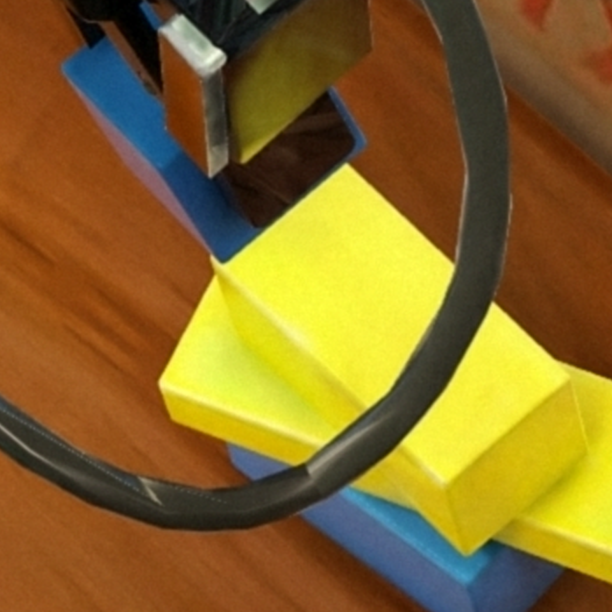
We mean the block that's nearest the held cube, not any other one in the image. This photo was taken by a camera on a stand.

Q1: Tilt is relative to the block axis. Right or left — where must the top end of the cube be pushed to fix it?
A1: It must be pushed to the right.
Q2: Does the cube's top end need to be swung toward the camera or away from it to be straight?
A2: The top end needs to be swung toward the camera.
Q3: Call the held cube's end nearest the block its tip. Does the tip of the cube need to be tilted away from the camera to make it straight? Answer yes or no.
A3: yes
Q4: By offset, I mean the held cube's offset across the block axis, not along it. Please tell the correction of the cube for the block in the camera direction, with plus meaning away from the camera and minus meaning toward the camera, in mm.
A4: +0.9 mm
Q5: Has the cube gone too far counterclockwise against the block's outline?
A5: No
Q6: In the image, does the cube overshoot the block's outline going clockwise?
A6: Yes.
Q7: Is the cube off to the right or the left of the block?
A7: It's off to the left.
